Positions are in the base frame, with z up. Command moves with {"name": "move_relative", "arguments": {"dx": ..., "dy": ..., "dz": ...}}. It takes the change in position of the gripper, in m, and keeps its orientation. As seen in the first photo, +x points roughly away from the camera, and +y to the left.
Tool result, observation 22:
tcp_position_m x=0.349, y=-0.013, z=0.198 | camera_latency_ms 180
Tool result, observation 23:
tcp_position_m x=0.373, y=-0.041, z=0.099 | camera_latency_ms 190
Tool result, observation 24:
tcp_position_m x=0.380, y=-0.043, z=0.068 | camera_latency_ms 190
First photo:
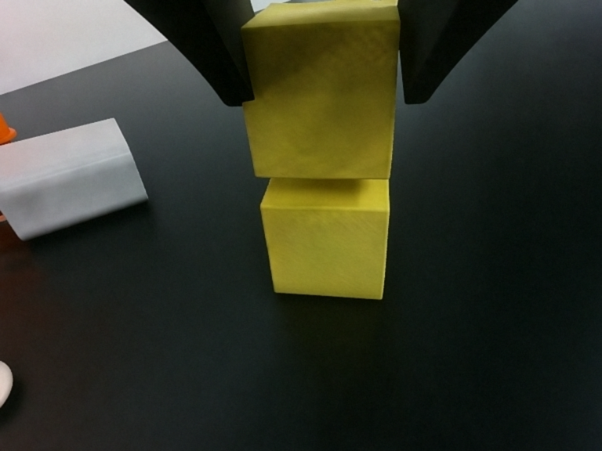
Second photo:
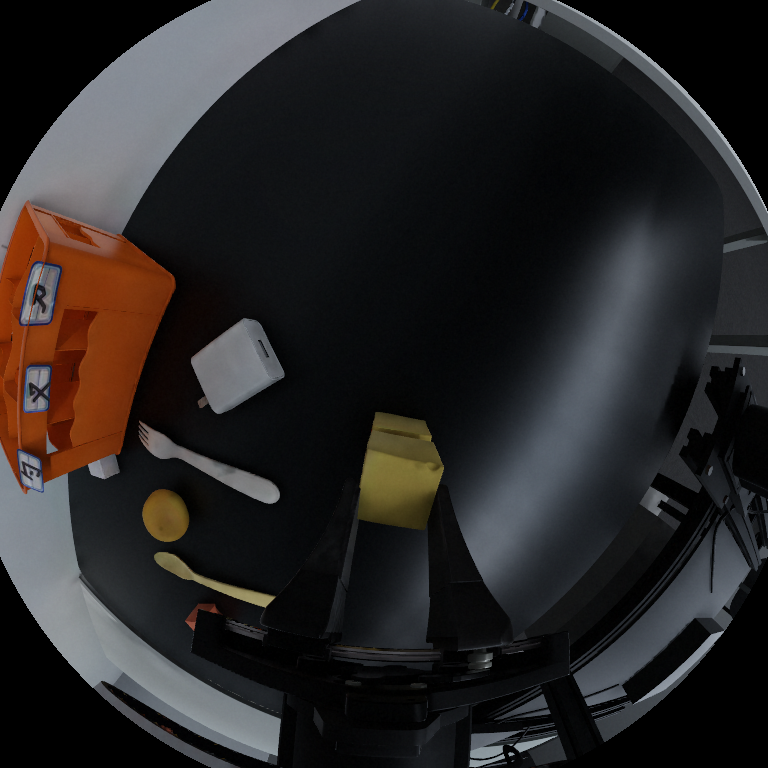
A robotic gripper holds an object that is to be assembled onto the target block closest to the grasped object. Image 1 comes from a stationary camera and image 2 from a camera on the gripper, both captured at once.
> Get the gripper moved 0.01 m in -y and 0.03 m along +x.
{"name": "move_relative", "arguments": {"dx": 0.030, "dy": -0.010, "dz": 0.000}}
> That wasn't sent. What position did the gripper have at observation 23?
x=0.373, y=-0.041, z=0.099
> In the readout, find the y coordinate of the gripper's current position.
-0.043 m
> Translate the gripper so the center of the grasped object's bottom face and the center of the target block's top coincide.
{"name": "move_relative", "arguments": {"dx": 0.000, "dy": 0.000, "dz": -0.008}}
